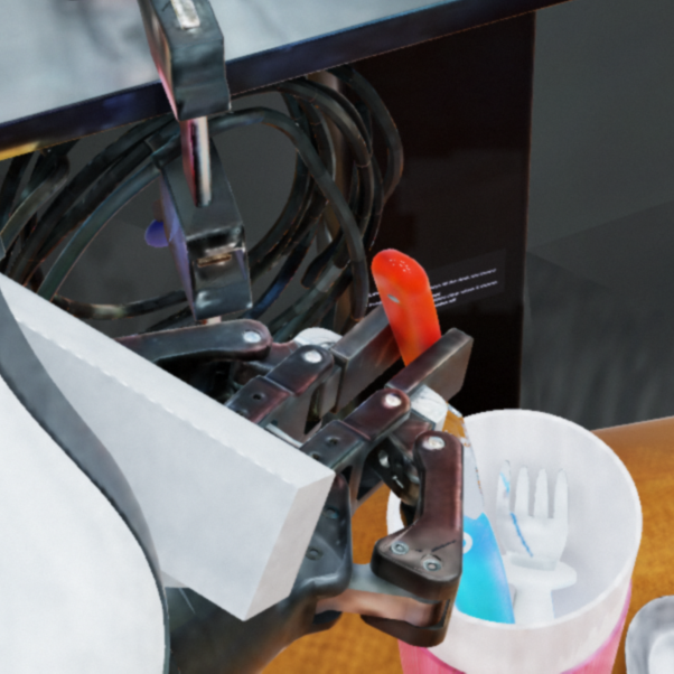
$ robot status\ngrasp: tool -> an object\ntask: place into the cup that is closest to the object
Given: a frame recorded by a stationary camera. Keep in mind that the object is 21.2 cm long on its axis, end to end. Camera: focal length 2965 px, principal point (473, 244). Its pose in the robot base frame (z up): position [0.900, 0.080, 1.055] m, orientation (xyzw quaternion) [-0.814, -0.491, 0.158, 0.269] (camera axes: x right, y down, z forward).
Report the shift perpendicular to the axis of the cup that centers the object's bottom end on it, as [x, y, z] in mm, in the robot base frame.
[3.2, 16.1, 0.0]

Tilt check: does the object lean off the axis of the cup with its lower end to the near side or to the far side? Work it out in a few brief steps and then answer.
Lower end at (469, 516)
50 mm back along its center line: (454, 465)
If it were straight, that would be at (470, 438)
The difference has a component of 24.8 px to the near side
At about 2.56 px/mm, that's 24.8 / 2.56 = 9.7 mm
Its rear end leans asin(9.7 / 50) = 11° that way, so its lower end points to the far side
So: Far side

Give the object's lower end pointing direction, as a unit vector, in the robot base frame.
[-0.12, 0.18, -0.98]

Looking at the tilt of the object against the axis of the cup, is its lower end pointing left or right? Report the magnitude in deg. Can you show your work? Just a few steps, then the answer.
Lower end at (469, 516)
50 mm back along its center line: (454, 465)
If it were straight, that would be at (470, 438)
The difference has a component of 15.6 px left
At about 3.02 px/mm, that's 15.6 / 3.02 = 5.2 mm
Its rear end leans asin(5.2 / 50) = 6° that way, so its lower end points right
So: Right, 6 degrees

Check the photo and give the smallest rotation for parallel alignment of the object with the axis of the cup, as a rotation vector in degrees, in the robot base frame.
[-11, -7, 0]

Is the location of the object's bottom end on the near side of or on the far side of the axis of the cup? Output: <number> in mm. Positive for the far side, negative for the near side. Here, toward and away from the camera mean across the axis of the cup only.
-5.1

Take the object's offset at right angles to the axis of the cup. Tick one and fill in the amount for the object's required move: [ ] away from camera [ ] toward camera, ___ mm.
Away from camera, 5.1 mm

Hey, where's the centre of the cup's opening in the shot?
(514, 516)

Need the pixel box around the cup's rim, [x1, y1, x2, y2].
[393, 415, 635, 623]

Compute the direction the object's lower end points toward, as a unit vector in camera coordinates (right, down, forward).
[0.10, 0.42, 0.90]

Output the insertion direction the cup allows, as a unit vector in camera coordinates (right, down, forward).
[-0.01, 0.59, 0.81]

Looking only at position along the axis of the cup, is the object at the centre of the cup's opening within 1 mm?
No

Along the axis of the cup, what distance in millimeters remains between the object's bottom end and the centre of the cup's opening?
7.7 mm

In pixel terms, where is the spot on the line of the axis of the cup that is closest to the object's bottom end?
(515, 505)

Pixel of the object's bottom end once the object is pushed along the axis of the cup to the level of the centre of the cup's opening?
(469, 528)
